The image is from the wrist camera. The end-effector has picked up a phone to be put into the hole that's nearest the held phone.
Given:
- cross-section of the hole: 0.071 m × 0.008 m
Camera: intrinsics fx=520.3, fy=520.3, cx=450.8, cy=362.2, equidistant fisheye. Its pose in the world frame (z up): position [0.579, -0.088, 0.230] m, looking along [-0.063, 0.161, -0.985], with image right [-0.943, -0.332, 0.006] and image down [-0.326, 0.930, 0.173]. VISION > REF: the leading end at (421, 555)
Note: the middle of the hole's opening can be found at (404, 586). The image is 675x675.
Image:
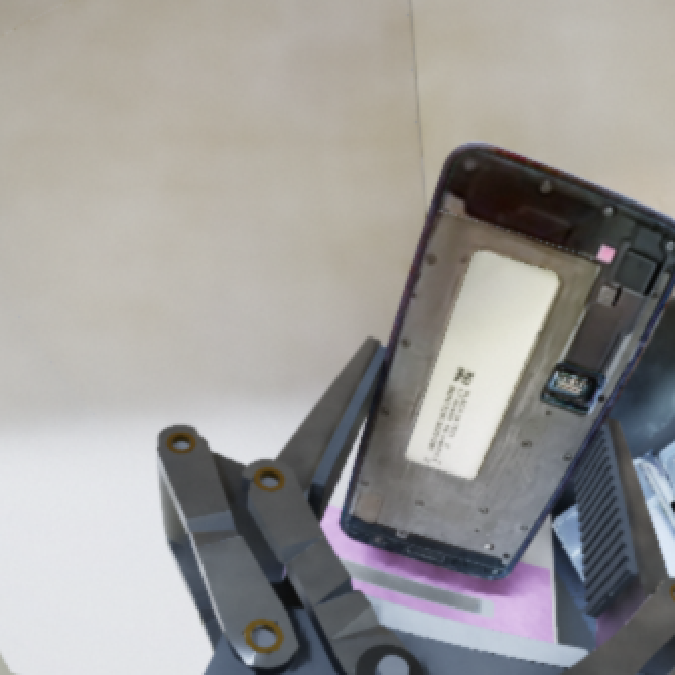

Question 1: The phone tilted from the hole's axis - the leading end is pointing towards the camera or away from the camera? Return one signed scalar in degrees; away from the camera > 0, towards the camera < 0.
+1
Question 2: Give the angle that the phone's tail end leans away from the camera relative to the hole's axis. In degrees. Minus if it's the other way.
-1
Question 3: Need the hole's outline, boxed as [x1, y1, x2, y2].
[323, 554, 481, 614]
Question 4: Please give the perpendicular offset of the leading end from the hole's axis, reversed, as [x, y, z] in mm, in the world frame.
[0.6, -0.6, -1.9]
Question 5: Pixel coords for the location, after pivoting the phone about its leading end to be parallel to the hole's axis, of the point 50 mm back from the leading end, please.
(462, 467)
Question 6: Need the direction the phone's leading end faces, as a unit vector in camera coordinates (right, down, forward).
[-0.31, 0.83, 0.47]
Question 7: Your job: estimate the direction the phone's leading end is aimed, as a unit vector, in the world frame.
[-0.01, 0.95, -0.33]
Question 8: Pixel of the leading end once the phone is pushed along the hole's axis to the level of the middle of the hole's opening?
(405, 590)
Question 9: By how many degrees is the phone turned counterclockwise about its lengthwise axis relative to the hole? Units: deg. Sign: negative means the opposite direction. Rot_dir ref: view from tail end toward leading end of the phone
-1
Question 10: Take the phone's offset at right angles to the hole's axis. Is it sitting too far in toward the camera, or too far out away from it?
Too far in toward the camera
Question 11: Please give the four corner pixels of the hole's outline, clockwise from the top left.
(328, 554), (481, 599), (480, 614), (323, 568)
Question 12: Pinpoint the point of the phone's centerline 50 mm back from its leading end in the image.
(461, 468)
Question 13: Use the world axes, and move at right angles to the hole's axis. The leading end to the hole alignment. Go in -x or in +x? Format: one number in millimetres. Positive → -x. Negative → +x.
-0.6
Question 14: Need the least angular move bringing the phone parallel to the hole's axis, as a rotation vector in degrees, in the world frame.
[1, 0, -1]
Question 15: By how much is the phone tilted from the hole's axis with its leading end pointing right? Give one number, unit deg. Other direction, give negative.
0
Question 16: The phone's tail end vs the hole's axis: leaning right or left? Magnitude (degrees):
0 degrees
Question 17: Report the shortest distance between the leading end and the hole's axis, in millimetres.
2.1 mm
